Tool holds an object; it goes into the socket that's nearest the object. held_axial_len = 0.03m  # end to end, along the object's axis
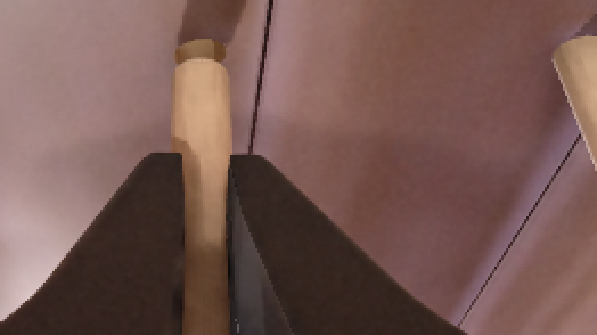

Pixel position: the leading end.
(200, 71)
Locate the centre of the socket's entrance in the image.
(200, 54)
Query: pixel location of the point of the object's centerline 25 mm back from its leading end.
(203, 316)
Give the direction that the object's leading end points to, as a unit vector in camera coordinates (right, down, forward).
[0.02, -0.75, 0.66]
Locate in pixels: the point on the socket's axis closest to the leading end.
(203, 74)
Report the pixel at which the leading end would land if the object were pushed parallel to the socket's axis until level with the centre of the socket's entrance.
(197, 51)
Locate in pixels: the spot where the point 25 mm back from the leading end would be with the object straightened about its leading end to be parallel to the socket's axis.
(234, 321)
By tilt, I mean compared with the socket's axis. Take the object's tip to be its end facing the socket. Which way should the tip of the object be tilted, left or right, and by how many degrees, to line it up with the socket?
Left, 6 degrees
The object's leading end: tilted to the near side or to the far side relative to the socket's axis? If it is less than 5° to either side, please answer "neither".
neither
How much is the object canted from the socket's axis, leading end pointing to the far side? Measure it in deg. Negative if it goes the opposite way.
4
